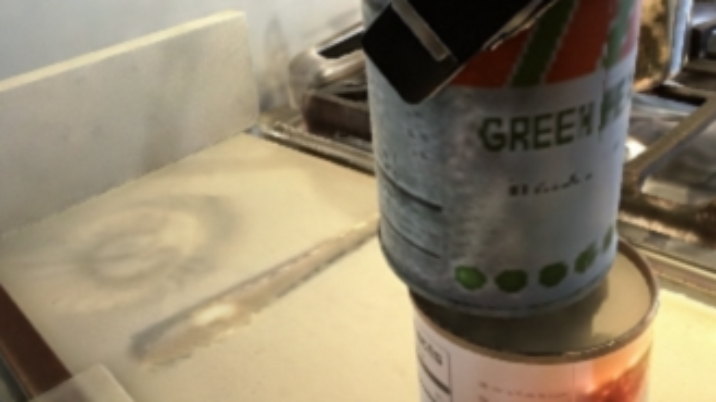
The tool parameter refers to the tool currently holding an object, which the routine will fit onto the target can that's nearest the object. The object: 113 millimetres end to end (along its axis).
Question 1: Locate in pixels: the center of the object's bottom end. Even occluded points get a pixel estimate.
[493, 229]
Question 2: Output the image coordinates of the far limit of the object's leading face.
[494, 161]
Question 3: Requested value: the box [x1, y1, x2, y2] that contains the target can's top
[407, 211, 659, 356]
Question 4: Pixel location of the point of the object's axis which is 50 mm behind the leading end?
[495, 98]
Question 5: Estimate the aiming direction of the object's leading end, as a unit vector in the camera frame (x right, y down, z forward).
[0.10, 0.86, 0.50]
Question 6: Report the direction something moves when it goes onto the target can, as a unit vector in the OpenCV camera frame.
[0.11, 0.93, 0.35]
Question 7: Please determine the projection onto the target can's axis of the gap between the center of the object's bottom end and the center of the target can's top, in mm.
8.1 mm
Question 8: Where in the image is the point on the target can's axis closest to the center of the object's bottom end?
[527, 251]
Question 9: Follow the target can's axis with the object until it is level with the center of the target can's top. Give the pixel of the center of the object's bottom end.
[494, 250]
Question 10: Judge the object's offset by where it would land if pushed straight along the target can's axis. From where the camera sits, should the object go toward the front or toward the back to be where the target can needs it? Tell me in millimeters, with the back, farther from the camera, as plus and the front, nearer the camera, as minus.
-12.0 mm
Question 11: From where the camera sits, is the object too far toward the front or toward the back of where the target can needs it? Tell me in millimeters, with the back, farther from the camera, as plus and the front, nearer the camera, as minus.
+12.0 mm
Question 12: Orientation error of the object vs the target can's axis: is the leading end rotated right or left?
Left
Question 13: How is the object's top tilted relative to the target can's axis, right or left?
Right
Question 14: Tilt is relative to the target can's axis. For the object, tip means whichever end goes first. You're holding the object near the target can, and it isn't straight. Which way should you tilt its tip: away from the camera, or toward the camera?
toward
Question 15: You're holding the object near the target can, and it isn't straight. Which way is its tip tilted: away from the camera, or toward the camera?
away
